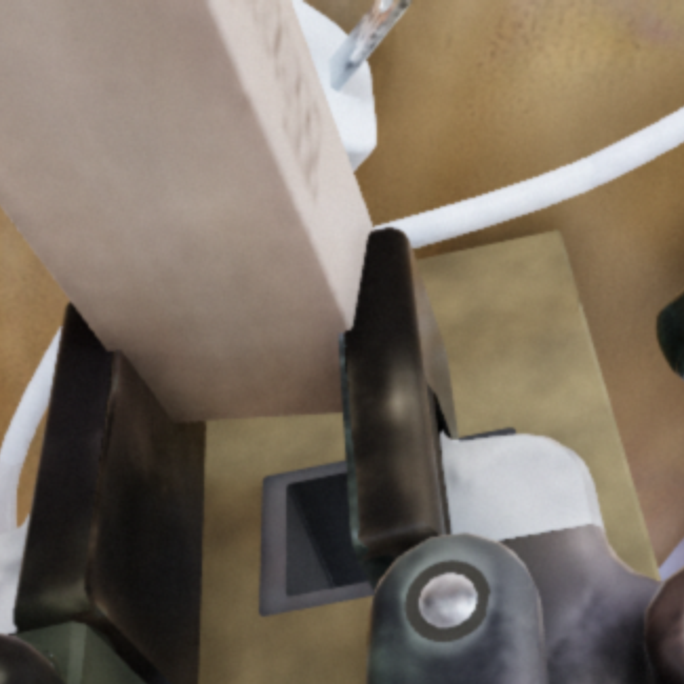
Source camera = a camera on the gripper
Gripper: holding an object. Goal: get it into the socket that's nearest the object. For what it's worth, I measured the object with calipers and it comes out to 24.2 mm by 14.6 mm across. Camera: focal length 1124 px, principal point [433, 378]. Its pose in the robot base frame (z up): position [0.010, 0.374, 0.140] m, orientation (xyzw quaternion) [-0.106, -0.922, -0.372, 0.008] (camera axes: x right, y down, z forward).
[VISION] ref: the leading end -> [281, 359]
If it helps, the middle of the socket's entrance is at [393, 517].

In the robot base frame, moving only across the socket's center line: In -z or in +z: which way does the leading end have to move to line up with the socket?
-z

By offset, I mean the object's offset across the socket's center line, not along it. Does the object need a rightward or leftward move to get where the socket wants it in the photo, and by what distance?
Rightward, 5.6 mm

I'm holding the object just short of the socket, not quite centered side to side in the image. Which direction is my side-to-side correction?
Rightward.

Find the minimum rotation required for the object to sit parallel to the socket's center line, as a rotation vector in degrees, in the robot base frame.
[10, 0, -2]

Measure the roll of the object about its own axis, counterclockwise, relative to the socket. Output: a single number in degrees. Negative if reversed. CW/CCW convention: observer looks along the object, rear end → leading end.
-11

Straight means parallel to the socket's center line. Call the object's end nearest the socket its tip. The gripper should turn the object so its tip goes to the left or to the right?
So the tip goes to the left.

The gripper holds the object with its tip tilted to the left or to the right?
The tip is tilted to the right.

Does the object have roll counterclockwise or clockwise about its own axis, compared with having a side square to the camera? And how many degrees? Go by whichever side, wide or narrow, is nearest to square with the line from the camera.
Clockwise, 30 degrees

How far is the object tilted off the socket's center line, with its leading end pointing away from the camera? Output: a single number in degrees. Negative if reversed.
9

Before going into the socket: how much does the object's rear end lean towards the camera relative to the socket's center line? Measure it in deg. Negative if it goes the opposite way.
9

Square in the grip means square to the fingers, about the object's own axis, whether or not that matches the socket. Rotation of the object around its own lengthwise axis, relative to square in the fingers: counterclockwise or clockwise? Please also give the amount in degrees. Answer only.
Clockwise, 10 degrees

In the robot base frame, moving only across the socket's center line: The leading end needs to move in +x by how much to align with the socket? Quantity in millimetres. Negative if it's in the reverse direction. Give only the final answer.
-5.3

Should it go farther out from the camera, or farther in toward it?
Farther out from the camera, 0.8 mm.

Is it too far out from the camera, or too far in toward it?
Too far in toward the camera, 0.8 mm.

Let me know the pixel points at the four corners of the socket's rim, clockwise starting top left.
[286, 484], [492, 443], [511, 554], [285, 597]

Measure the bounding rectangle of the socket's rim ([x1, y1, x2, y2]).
[285, 443, 511, 597]

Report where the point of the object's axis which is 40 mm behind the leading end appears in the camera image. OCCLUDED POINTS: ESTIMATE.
[119, 56]

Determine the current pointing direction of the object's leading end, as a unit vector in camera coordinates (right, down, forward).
[0.20, 0.56, 0.80]

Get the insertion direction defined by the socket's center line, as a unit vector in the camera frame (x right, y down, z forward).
[0.19, 0.70, 0.69]

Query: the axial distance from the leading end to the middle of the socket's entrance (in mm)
31.0 mm

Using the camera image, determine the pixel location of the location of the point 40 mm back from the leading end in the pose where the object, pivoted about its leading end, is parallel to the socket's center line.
[140, 4]

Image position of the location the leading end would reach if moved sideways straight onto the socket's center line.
[330, 336]

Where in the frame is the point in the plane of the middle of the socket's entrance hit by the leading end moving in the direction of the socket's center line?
[352, 538]
